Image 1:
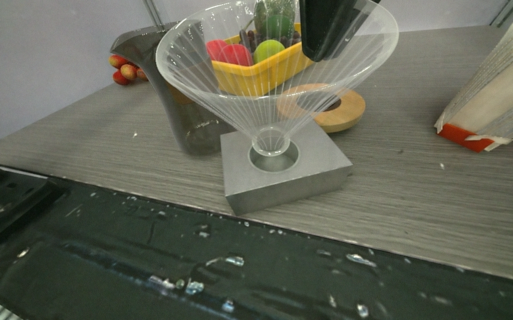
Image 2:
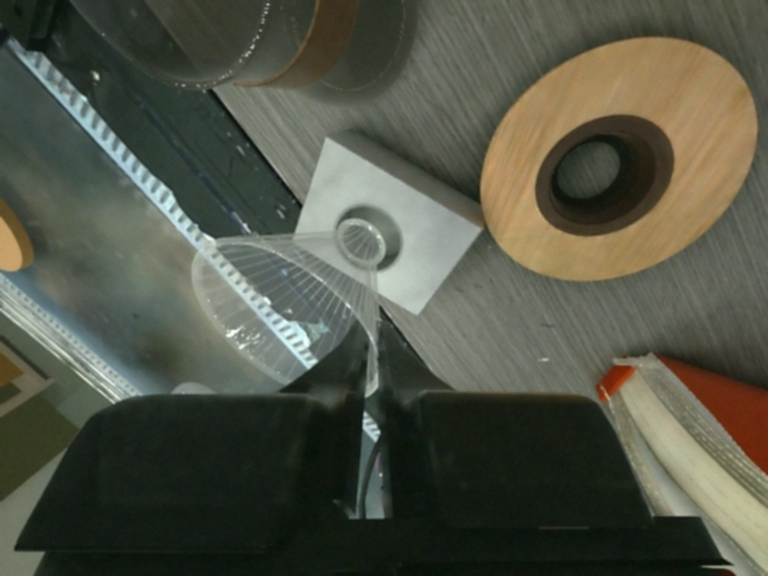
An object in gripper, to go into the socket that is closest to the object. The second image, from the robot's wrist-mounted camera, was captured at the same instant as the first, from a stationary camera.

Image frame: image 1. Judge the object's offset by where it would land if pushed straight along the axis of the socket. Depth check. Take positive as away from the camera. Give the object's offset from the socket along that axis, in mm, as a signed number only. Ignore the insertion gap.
+2.9
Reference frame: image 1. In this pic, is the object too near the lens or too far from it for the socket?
Too far
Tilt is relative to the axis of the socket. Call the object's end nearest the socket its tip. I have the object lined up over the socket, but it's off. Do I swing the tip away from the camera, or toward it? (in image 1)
Toward the camera.
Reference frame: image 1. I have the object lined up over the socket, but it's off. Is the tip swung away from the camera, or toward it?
Away from the camera.
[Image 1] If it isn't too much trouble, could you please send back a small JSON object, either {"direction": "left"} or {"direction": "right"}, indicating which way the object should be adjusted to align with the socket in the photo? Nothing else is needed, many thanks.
{"direction": "right"}
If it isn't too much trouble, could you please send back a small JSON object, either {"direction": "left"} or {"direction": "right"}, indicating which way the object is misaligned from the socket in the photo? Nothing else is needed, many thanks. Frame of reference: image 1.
{"direction": "left"}
